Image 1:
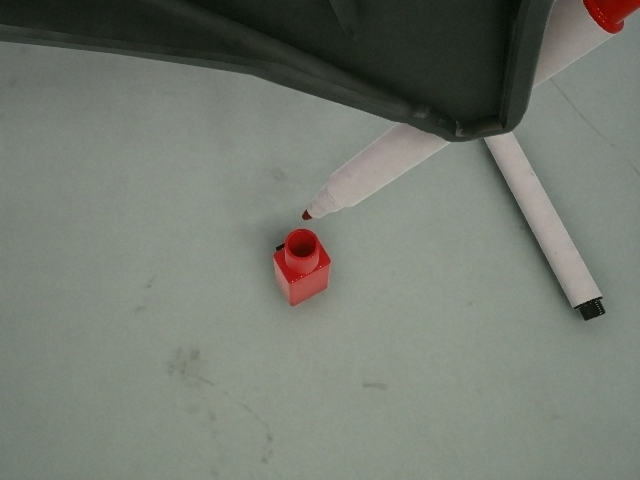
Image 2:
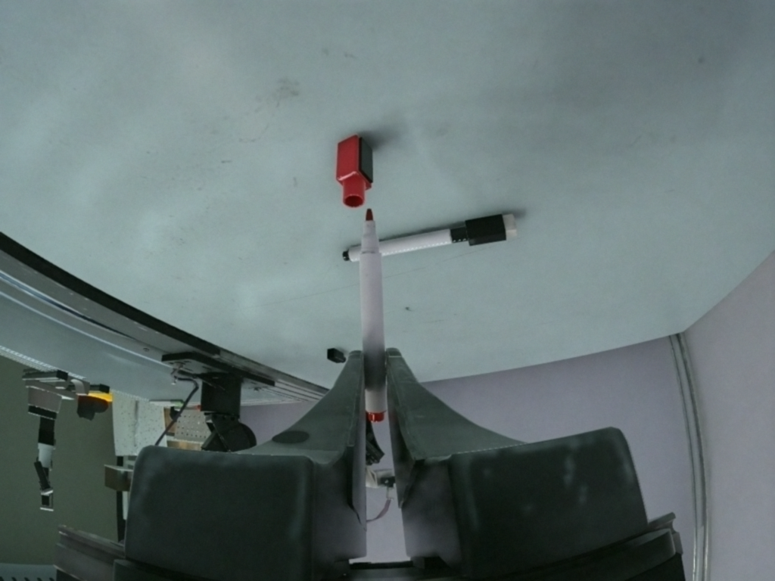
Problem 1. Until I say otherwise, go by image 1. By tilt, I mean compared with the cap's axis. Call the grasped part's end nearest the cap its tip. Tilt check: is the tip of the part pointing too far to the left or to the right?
left
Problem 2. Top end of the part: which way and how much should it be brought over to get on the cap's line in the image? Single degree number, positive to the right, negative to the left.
-30.2°
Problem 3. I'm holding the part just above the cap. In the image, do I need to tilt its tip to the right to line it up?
Yes
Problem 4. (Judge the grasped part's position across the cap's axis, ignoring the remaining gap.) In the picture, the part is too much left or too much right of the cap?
Too much right
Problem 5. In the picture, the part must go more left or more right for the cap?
More left
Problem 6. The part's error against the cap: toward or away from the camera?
Away
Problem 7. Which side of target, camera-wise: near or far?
Far.
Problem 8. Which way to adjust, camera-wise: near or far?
Near.
